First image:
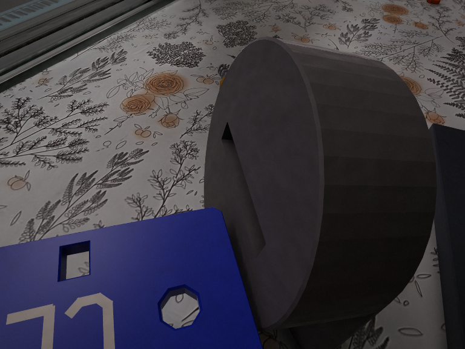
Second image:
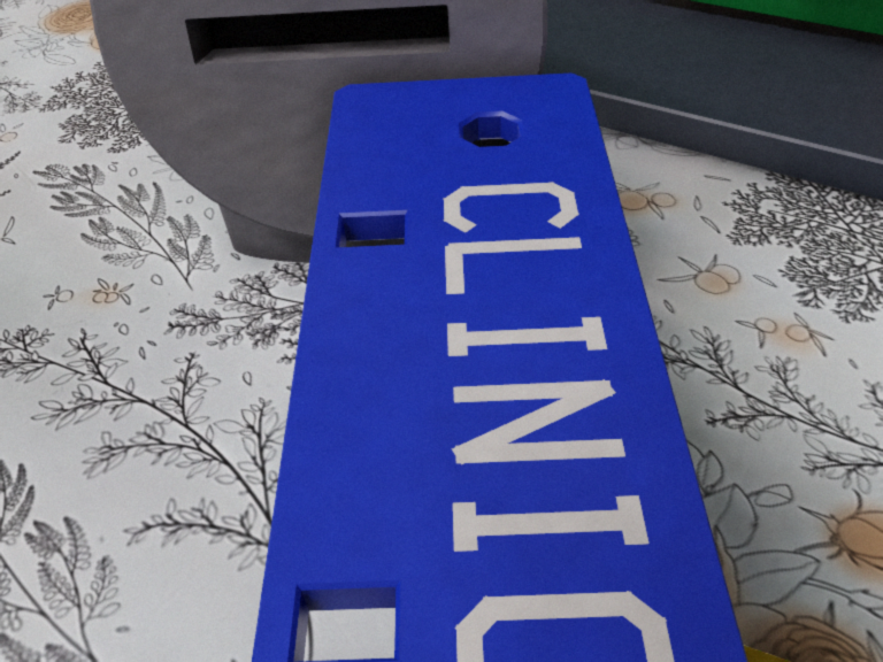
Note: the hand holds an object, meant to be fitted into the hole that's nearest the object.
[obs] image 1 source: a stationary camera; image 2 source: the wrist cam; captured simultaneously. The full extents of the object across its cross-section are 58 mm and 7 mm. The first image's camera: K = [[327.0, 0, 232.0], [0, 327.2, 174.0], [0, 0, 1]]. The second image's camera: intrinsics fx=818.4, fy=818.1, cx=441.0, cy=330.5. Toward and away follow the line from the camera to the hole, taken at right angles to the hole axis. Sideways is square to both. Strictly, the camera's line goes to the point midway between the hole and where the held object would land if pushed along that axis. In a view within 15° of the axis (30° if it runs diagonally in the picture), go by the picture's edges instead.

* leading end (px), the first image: (239,277)
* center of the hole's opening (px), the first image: (239,182)
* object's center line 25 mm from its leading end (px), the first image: (168,294)
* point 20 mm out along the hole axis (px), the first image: (189,180)
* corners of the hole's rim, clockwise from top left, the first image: (227,121), (266,244), (255,259), (221,138)
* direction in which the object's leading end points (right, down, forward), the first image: [0.96, -0.16, 0.22]
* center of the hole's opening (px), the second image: (317,35)
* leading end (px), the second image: (460,91)
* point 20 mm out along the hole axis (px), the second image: (300,58)
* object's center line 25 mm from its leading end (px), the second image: (463,151)
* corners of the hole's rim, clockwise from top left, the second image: (184,19), (447,4), (450,51), (194,64)
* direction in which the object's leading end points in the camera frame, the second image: [-0.02, -0.72, 0.70]
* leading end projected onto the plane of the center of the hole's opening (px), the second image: (460,87)
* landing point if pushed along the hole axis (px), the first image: (249,276)
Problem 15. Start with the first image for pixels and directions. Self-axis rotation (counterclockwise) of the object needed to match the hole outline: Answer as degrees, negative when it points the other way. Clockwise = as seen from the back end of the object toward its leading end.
1.2
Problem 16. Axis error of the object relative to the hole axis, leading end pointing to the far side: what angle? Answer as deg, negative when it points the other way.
-9.0
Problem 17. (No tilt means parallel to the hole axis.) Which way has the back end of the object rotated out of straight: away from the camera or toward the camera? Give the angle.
Away from the camera, 9.0°
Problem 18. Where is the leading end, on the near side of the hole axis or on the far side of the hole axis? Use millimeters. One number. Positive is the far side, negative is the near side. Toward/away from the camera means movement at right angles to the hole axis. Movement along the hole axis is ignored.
-6.2
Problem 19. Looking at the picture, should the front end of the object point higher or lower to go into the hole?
lower
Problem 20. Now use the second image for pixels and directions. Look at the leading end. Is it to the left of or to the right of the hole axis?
right
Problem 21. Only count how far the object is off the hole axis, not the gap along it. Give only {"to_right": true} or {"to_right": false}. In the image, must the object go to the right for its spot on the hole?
{"to_right": false}
